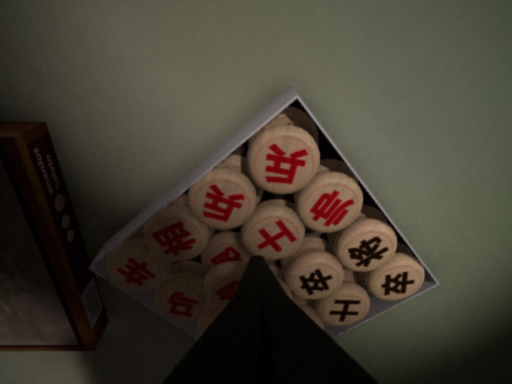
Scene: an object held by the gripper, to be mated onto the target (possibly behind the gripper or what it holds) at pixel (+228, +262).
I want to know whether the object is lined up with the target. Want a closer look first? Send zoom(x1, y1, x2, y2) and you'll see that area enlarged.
zoom(170, 210, 280, 320)
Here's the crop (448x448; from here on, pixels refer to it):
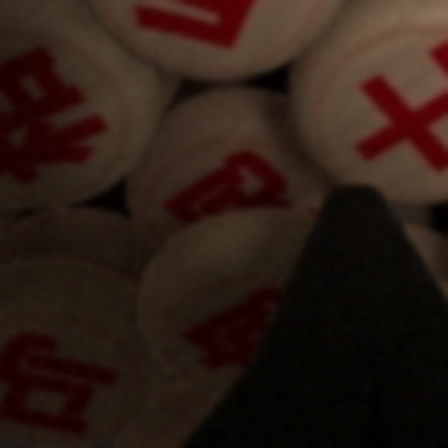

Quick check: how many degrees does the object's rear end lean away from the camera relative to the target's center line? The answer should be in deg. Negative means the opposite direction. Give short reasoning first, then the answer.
If it were straight, the object would be seen about 45° from end-on
It's seen about 53° from end-on
Its rear end leans 53 - 45 = 8° further from the camera, so its leading end points nearer to the camera
Answer: 8
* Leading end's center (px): (268, 276)
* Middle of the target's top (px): (239, 213)
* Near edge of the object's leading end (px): (274, 198)
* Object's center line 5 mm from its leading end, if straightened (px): (267, 311)
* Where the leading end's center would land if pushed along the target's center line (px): (271, 216)
